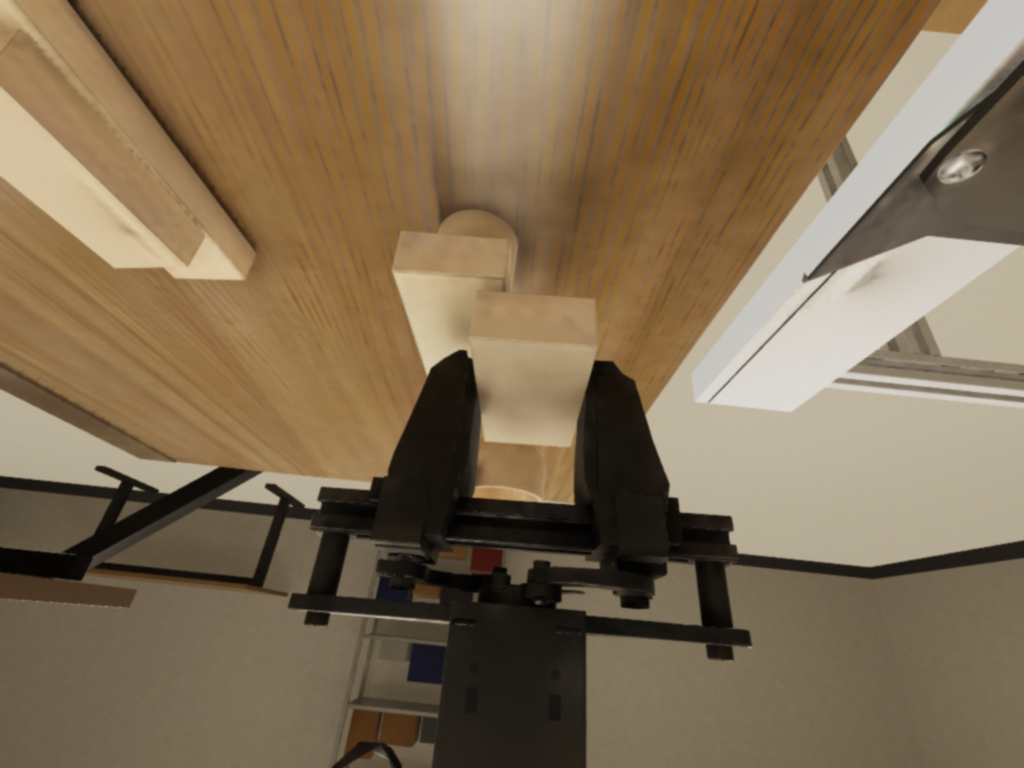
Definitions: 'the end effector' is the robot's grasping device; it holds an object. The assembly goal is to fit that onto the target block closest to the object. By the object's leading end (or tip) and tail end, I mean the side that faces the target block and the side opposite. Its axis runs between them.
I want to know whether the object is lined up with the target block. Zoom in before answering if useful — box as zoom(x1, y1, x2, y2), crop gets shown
zoom(250, 0, 800, 550)
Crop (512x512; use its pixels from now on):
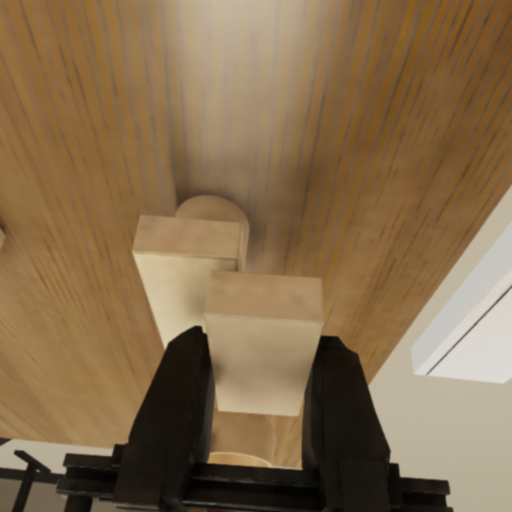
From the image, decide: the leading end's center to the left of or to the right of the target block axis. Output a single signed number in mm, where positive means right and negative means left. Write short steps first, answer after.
Leading end at (262, 336), target block at (196, 317)
Gap along the axis ≈ 6.6 mm
Pushed straight on, it lands at (263, 319)
Its miss has a component of 67.4 px right
Scale that way ≈ 3.0 px/mm
Offset = 67.4 / 3.0 = 22.5 mm
Final answer: +22.5
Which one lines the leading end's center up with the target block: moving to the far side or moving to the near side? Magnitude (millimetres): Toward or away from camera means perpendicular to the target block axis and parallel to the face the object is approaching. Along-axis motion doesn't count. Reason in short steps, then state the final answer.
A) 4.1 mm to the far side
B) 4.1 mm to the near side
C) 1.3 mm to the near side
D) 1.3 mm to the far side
Leading end at (262, 336), target block at (196, 317)
Gap along the axis ≈ 6.6 mm
Pushed straight on, it lands at (263, 319)
Its miss has a component of 6.9 px to the near side
Scale that way ≈ 1.68 px/mm
Offset = 6.9 / 1.68 = 4.1 mm
Final answer: A
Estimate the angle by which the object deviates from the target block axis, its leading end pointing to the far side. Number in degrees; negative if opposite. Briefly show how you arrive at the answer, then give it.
If it were straight, the object would be seen about 58° from end-on
It's seen about 57° from end-on
Its tail end leans 58 - 57 = 1° to the near side, so its leading end points to the far side
Final answer: +1
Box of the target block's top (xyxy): [127, 250, 243, 364]
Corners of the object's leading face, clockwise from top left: (210, 269), (323, 275), (298, 382), (221, 377)
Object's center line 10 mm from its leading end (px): (260, 363)
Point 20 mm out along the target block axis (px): (186, 370)
